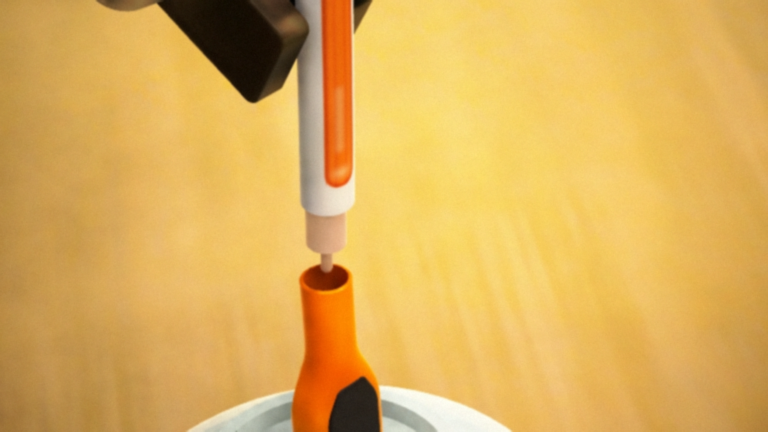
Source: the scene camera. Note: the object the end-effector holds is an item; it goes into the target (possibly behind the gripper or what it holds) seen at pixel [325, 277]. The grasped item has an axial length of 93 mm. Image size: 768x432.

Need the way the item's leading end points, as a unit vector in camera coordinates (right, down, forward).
[0.00, 0.80, 0.60]
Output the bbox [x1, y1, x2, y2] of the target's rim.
[303, 264, 348, 290]
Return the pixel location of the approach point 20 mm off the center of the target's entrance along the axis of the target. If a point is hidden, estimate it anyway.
[319, 191]
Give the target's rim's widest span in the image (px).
46
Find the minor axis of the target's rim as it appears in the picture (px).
26
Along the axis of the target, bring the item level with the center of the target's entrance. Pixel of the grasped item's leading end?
[327, 277]
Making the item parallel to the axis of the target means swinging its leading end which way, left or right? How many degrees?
2.4° right
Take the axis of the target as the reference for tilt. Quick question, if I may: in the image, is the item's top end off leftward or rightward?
It is off 2.4° rightward.
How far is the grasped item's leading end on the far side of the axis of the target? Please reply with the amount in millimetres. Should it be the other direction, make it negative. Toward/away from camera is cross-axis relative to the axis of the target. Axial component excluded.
0.1
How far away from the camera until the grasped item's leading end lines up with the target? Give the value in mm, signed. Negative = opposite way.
-0.1
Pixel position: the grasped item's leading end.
[326, 271]
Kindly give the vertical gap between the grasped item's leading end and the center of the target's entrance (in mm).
1.4
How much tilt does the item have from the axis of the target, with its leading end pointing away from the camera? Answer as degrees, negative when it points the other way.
3.4
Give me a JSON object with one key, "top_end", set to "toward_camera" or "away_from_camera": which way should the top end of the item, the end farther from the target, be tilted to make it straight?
{"top_end": "away_from_camera"}
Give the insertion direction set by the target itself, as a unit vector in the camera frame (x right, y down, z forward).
[0.05, 0.83, 0.56]
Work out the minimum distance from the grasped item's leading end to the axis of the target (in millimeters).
0.3
